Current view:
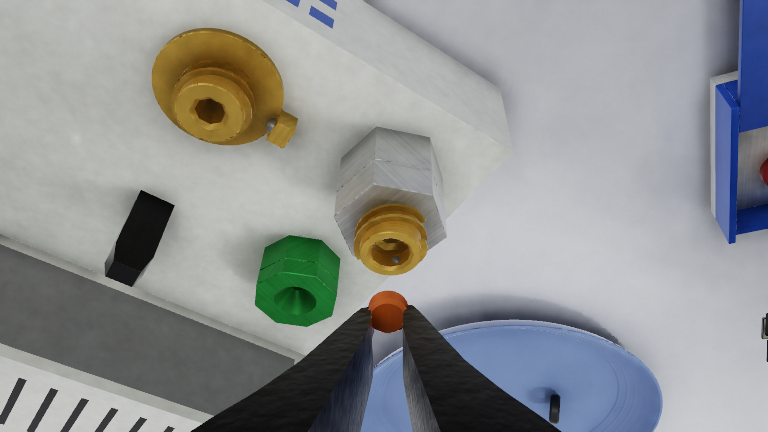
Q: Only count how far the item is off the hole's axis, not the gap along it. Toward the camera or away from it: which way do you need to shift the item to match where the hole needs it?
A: Toward

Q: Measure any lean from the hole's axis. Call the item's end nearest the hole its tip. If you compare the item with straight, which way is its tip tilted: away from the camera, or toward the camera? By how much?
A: Away from the camera, 18 degrees

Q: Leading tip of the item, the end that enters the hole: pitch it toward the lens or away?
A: Toward the lens
